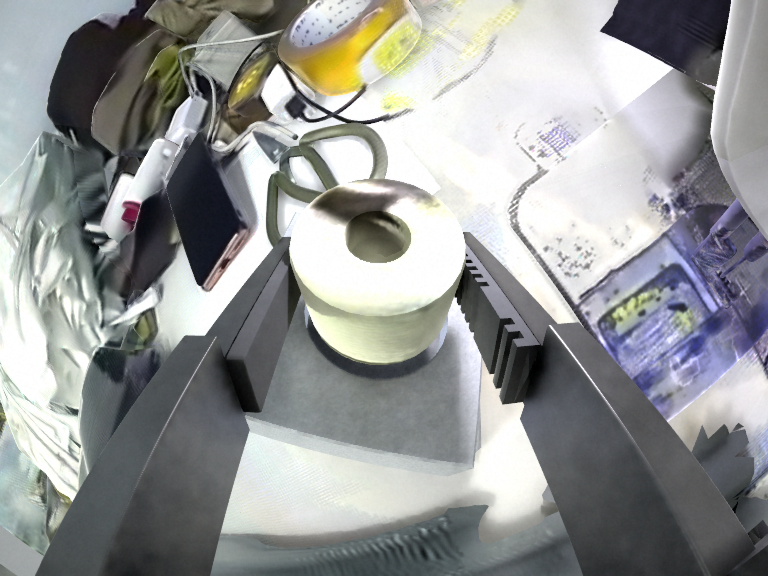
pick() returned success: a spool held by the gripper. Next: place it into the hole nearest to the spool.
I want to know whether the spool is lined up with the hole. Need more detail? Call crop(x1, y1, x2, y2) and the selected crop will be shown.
crop(240, 180, 530, 470)
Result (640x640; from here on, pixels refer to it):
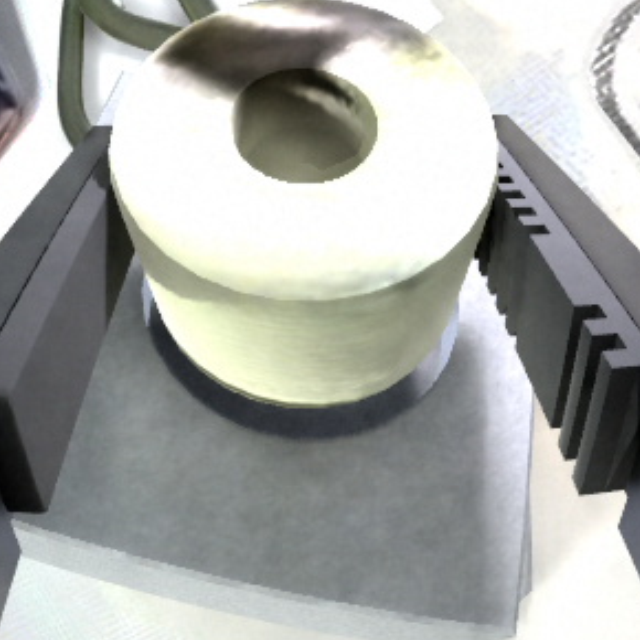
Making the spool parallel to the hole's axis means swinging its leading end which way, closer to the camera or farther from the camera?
closer
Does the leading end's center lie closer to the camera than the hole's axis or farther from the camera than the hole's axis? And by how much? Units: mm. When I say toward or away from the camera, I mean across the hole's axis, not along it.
0.2 mm farther
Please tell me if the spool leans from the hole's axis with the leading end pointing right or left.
right
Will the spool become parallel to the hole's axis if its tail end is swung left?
no
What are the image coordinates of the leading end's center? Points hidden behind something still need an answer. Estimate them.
x=305, y=264
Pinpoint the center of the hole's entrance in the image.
x=303, y=286
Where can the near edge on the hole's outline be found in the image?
x=276, y=437
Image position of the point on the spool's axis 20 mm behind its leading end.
x=305, y=178
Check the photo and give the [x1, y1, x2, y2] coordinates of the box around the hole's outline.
[142, 163, 459, 438]
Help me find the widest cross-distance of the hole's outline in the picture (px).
318
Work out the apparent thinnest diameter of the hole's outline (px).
273
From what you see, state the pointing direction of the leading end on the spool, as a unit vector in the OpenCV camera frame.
[-0.01, 0.53, 0.85]
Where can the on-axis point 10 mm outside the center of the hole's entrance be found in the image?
x=310, y=247
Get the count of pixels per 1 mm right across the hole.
7.0
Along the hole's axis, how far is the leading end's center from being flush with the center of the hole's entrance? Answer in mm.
5.5 mm
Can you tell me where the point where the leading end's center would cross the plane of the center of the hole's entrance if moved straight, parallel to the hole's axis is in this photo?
x=302, y=285
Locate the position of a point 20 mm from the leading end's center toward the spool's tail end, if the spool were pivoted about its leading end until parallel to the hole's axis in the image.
x=322, y=170
